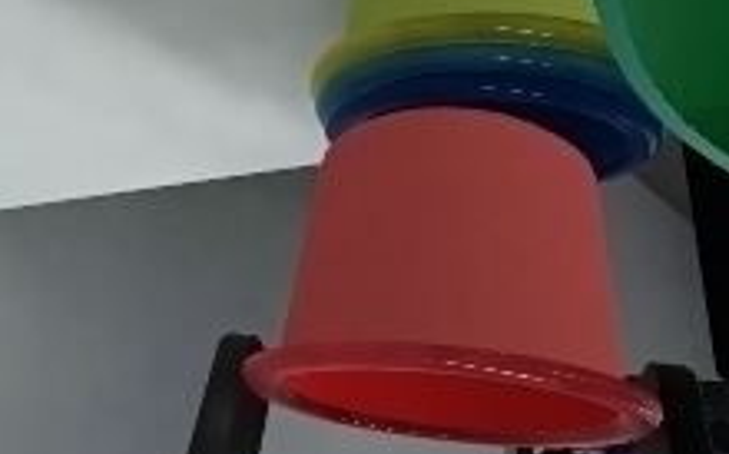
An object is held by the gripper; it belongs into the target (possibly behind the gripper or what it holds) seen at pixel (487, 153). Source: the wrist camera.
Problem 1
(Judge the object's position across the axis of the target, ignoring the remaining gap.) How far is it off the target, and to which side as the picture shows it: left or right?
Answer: 7 mm to the left

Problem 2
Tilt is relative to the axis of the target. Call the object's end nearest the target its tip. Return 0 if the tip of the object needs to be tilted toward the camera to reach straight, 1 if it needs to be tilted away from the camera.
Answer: 0

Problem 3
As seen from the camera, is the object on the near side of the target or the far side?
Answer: near

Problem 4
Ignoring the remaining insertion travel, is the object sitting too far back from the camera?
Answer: No.
